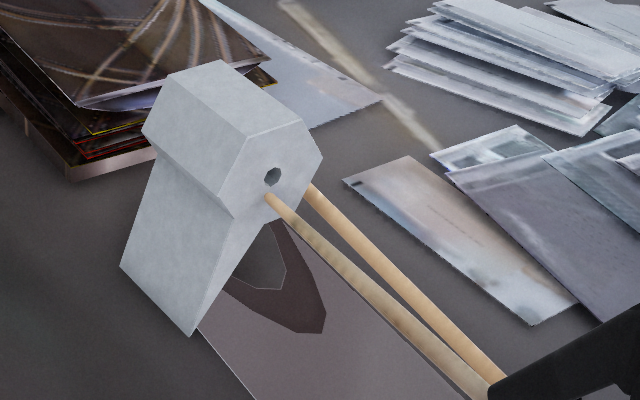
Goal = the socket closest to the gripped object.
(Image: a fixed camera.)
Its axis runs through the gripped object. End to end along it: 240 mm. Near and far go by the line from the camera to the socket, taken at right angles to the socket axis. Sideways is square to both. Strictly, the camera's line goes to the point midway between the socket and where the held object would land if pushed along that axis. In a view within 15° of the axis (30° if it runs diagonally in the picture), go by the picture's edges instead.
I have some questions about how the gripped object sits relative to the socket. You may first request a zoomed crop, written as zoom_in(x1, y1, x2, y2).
zoom_in(220, 140, 330, 250)
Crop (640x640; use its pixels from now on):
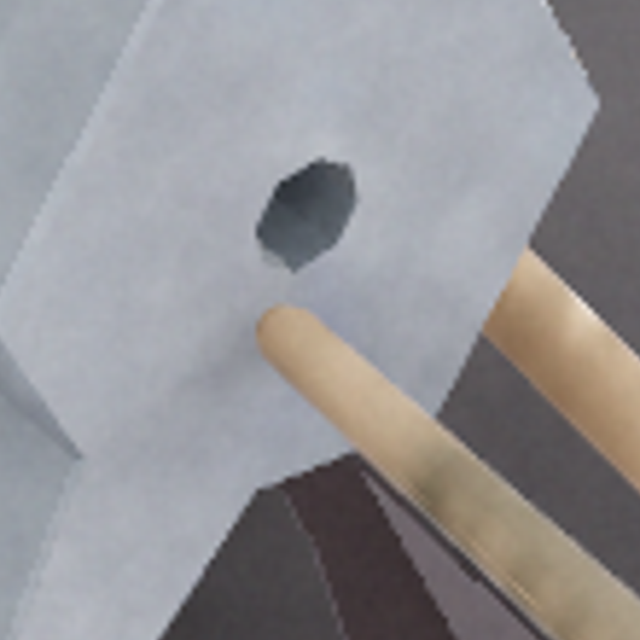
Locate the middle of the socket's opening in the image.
[307, 215]
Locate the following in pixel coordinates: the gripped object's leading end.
[273, 323]
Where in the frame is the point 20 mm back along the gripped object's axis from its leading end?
[506, 537]
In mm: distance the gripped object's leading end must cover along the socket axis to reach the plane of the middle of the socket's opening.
1.5 mm
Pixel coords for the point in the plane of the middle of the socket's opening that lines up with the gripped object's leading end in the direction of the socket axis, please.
[255, 308]
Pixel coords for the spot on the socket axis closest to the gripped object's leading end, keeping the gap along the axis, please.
[325, 229]
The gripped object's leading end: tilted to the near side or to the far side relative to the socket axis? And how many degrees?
far side, 3°
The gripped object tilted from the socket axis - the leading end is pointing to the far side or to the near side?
far side
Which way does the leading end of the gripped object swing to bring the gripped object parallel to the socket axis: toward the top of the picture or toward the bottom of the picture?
down
